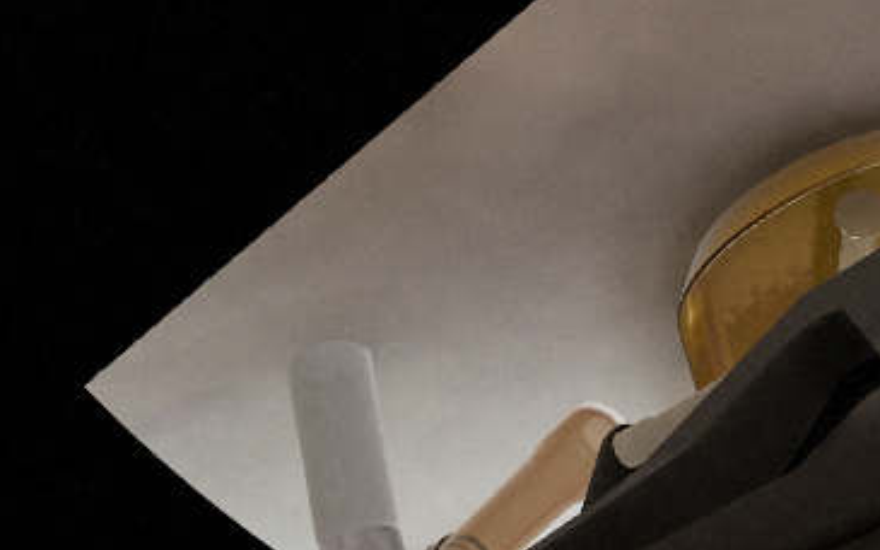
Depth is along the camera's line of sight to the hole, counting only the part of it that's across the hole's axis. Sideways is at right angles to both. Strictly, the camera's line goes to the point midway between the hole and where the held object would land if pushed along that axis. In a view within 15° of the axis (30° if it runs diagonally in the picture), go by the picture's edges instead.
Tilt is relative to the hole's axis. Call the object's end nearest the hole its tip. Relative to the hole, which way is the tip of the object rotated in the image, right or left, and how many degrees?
Left, 13 degrees
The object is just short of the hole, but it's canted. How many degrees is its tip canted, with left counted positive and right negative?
+13°
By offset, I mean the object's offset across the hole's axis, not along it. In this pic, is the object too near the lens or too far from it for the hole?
Too near
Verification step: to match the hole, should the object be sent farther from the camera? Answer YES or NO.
YES
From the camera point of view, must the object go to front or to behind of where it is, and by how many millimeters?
To behind, 2 mm
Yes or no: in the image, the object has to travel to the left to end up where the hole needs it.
Yes
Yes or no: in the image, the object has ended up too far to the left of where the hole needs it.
No
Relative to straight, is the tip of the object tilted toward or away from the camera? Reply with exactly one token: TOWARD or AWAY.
TOWARD
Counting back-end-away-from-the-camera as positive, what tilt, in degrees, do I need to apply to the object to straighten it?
-14 degrees
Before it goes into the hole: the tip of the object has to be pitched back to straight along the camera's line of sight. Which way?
Away from the lens
